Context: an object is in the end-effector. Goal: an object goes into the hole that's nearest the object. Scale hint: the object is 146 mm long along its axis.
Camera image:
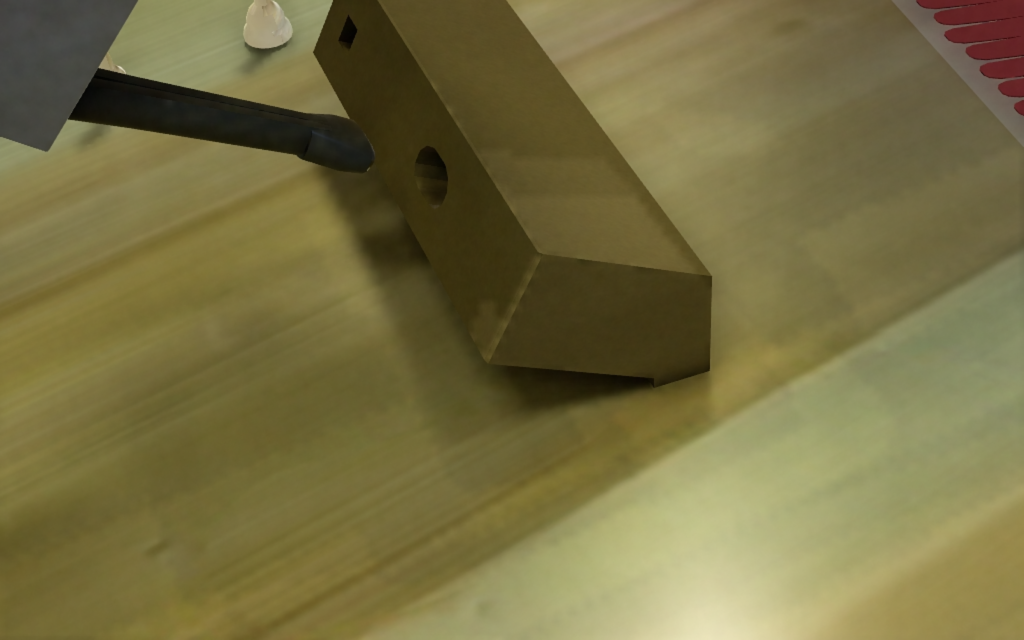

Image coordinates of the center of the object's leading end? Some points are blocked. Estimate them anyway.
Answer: (365, 147)
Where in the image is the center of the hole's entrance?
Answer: (431, 176)
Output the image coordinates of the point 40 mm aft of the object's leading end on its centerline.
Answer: (158, 110)
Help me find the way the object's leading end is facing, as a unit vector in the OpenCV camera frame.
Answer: [0.84, 0.10, 0.54]
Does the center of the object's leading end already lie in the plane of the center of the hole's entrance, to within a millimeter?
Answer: no
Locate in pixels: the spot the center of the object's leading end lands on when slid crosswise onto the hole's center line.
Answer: (360, 165)
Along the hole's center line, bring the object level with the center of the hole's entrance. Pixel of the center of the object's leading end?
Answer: (435, 159)
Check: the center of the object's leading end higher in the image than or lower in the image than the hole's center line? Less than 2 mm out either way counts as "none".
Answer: higher
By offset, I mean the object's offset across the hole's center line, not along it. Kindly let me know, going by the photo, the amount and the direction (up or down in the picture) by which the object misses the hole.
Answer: Up, 3.3 mm
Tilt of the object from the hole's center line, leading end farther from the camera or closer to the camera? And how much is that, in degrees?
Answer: farther, 1 deg
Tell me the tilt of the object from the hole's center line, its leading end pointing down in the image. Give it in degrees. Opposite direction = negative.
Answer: +1
